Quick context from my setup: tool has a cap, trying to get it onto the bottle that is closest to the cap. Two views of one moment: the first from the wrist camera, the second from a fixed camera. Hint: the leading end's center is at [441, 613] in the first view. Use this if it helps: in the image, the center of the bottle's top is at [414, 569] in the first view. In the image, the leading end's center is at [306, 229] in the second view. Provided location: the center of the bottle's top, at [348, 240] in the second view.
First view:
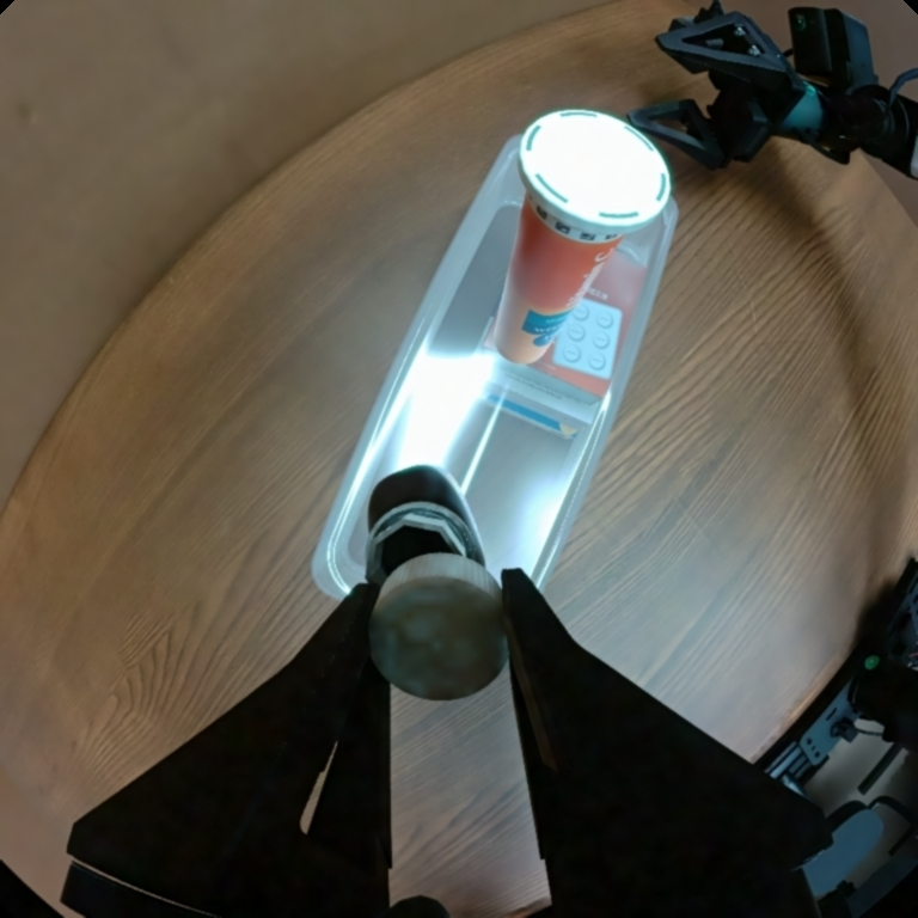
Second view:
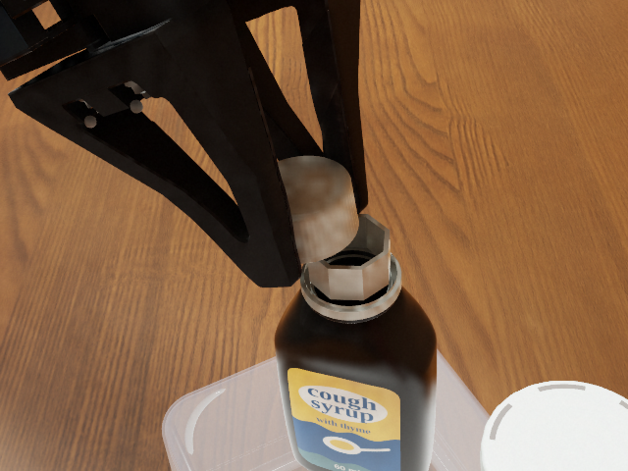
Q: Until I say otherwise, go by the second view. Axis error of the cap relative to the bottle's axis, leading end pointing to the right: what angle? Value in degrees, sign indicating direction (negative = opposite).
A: 4

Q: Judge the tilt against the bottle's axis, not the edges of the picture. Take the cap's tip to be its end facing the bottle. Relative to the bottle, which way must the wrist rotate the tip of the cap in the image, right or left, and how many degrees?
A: Left, 4 degrees

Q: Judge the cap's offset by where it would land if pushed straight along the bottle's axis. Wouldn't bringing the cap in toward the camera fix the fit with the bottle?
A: Yes

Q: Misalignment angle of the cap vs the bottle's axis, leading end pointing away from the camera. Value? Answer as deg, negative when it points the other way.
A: -4

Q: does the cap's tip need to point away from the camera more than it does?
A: yes
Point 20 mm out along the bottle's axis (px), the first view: [403, 591]
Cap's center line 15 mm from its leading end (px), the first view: [438, 643]
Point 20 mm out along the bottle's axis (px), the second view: [345, 185]
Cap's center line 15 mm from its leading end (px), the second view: [297, 186]
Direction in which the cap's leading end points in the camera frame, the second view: [0.15, 0.77, 0.62]
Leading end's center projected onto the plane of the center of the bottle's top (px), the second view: [307, 239]
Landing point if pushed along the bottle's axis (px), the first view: [442, 608]

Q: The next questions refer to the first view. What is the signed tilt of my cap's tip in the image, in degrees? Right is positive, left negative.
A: -2°
